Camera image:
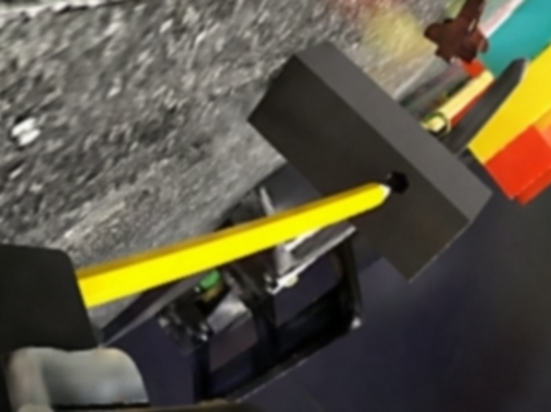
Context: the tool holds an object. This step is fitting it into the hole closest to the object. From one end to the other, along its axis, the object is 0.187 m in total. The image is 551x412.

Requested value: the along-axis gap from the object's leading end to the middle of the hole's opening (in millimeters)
4

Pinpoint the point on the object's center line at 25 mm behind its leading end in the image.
[355, 201]

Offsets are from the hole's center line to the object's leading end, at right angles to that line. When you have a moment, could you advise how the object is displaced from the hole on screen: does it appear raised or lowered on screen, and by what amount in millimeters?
Lowered, 1 mm

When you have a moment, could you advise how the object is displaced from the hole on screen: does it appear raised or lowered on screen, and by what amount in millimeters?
Lowered, 1 mm

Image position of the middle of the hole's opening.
[397, 182]

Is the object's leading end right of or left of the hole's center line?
left

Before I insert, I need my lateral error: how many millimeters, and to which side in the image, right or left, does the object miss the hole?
2 mm, left

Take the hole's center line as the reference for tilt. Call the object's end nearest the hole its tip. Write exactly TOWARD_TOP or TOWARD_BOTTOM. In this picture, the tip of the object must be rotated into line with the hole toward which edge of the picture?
TOWARD_TOP

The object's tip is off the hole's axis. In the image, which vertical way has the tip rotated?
Down

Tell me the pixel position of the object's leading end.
[388, 189]

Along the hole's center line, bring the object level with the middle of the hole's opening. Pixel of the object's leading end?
[392, 185]

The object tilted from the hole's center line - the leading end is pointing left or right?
right

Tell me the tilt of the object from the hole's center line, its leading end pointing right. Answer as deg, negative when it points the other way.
4.3

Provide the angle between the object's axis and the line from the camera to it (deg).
25.9

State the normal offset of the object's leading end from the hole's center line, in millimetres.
2

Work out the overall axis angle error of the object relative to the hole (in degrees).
10.2
